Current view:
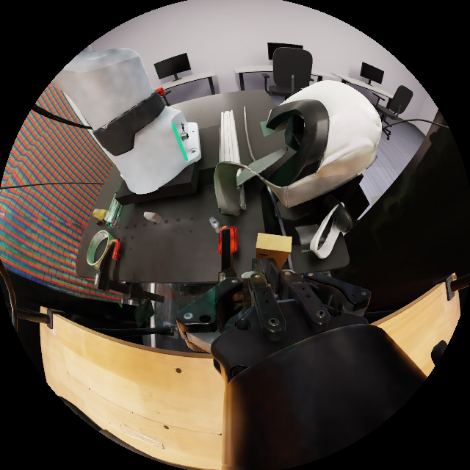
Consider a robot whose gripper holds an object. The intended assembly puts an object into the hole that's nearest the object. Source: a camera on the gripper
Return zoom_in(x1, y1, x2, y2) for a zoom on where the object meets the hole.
zoom_in(200, 190, 300, 290)
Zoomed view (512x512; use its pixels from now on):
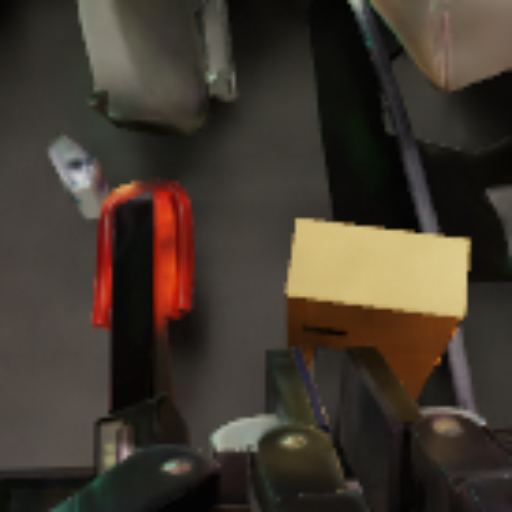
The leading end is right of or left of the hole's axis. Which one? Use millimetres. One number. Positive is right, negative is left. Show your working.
Leading end at (333, 348), hole at (325, 331)
Gap along the axis ≈ 4.2 mm
Pushed straight in, it lands at (335, 329)
Its miss has a component of 10.6 px right
Scale that way ≈ 4.61 px/mm
Offset = 10.6 / 4.61 = 2.3 mm
=> 2.3
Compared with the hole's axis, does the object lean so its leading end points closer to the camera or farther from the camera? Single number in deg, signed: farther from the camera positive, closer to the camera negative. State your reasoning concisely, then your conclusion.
If it were straight, the object would be seen about 72° from end-on
It's seen about 85° from end-on
Its back end leans 85 - 72 = 13° farther from the camera, so its leading end points closer to the camera
=> -13
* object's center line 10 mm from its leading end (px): (324, 395)
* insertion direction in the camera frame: [0.19, -0.89, 0.41]
